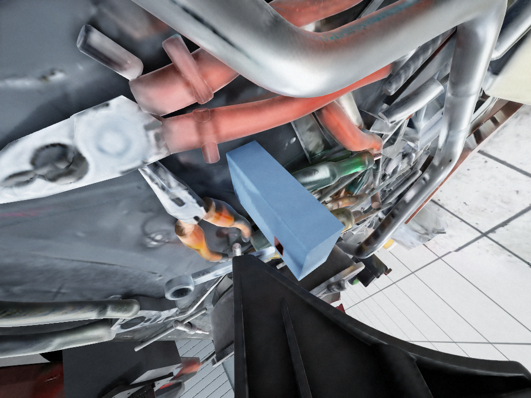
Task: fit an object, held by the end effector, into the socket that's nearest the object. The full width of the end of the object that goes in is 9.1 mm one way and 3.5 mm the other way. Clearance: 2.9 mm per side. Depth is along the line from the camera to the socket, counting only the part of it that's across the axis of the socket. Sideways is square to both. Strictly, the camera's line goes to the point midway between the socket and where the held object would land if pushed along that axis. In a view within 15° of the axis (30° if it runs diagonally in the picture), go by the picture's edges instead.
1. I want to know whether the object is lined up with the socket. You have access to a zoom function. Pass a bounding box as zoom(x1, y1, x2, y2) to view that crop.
zoom(220, 210, 320, 310)
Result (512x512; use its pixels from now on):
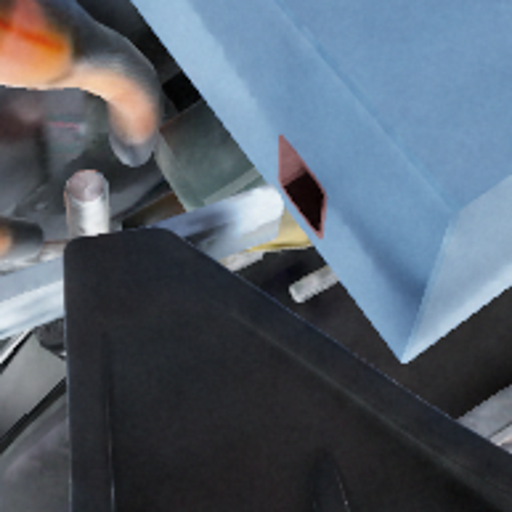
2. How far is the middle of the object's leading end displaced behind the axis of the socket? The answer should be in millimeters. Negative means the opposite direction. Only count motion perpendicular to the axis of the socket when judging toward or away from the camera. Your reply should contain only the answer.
-7.9
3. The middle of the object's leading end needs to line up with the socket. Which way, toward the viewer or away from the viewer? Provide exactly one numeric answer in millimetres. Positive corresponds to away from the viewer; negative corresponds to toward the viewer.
7.9
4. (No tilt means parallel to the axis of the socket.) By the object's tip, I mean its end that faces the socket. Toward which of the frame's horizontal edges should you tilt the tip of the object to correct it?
Toward the top edge
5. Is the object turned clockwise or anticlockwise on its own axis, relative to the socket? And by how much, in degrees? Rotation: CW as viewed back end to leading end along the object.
5° anticlockwise
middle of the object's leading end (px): [274, 211]
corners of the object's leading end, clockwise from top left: [271, 180], [283, 203], [276, 241], [265, 218]
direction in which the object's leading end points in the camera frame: [0.91, -0.24, 0.33]
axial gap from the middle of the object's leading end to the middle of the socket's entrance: 6.7 mm
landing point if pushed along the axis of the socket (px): [316, 183]
